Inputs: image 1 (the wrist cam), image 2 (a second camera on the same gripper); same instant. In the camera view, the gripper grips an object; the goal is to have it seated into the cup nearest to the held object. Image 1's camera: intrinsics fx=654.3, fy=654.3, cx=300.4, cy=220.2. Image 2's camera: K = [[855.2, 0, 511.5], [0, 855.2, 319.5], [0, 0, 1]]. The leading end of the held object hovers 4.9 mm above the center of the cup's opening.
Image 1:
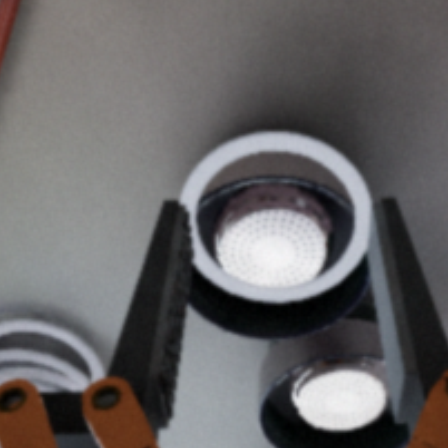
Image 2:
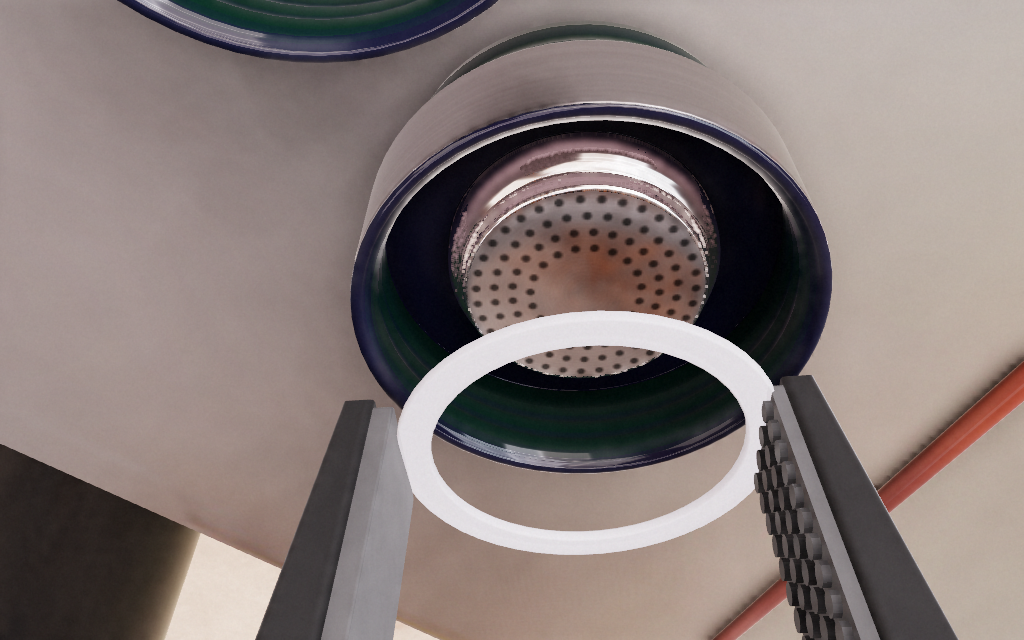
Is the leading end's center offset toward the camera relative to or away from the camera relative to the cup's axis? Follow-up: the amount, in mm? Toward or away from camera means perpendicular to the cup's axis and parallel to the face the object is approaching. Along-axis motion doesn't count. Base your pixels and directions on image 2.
away, 20.8 mm
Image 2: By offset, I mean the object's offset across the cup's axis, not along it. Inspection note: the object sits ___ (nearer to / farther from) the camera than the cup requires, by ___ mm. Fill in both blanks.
Farther from, 20.8 mm
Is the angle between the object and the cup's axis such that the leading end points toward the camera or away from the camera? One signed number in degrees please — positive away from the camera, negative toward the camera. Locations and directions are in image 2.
-4
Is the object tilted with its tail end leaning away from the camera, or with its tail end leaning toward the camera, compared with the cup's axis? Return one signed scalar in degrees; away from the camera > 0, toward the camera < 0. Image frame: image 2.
4
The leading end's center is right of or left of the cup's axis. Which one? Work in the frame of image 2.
left
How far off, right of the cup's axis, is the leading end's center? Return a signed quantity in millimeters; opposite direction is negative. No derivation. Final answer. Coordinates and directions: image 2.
-1.6
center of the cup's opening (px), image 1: [273, 265]
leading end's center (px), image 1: [276, 221]
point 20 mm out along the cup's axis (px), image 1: [273, 306]
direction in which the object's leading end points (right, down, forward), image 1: [-0.02, -0.50, 0.87]
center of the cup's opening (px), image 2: [588, 323]
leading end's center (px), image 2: [587, 445]
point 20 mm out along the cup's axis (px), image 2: [597, 427]
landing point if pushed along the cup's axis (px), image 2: [585, 422]
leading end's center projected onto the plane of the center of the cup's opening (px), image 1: [275, 212]
